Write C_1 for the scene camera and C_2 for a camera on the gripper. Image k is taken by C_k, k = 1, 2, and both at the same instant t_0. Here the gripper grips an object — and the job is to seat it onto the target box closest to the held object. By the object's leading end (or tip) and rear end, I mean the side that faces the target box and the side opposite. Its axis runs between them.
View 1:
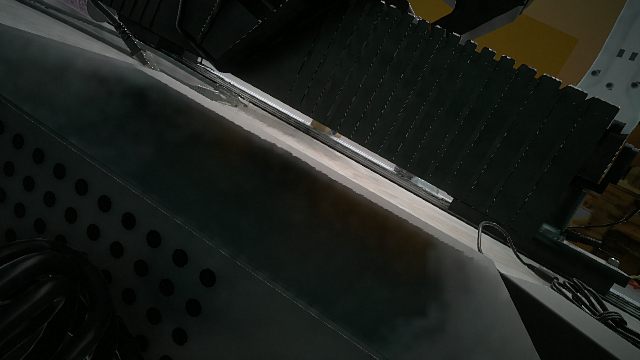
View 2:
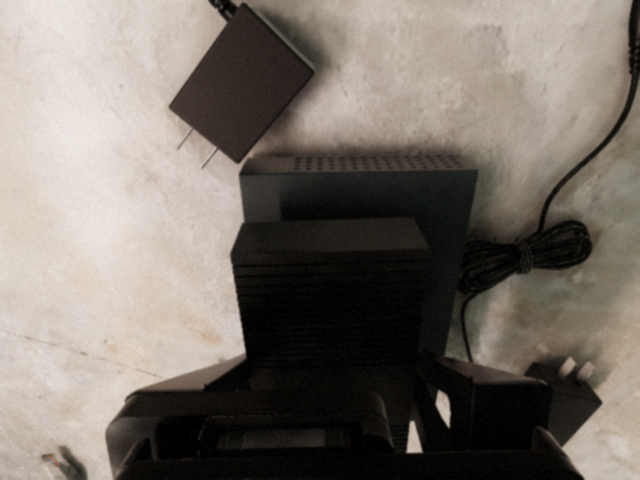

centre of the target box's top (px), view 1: [243, 151]
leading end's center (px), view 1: [276, 92]
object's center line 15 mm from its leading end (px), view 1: [299, 45]
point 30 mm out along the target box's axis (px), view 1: [291, 48]
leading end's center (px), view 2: [330, 353]
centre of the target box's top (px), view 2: [353, 321]
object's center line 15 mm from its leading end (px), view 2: [332, 377]
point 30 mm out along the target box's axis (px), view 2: [359, 365]
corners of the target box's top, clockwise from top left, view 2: [237, 173], [480, 170], [433, 422], [266, 424]
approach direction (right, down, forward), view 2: [-0.01, -0.47, 0.88]
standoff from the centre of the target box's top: 18 mm
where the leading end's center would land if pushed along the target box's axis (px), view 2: [329, 328]
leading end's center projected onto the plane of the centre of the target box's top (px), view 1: [251, 145]
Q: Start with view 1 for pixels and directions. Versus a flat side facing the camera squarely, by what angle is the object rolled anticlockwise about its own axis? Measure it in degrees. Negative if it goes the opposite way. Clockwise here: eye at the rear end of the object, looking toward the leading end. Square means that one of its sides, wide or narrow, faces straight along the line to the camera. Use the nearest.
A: -25
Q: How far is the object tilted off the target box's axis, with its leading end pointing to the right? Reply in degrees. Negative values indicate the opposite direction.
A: -1
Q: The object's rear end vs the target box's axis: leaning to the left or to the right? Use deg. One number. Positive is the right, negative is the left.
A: +1
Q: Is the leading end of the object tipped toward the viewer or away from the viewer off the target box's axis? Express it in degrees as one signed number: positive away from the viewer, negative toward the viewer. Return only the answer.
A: +1
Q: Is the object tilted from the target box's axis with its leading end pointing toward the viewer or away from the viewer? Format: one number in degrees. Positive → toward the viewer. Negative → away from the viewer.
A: -1
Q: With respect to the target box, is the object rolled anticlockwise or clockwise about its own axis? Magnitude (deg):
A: 1° anticlockwise
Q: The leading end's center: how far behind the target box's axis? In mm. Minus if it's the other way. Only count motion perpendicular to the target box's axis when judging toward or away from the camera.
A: +13
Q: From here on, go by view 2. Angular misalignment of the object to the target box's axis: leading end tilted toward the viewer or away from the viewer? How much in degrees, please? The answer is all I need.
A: 1° away
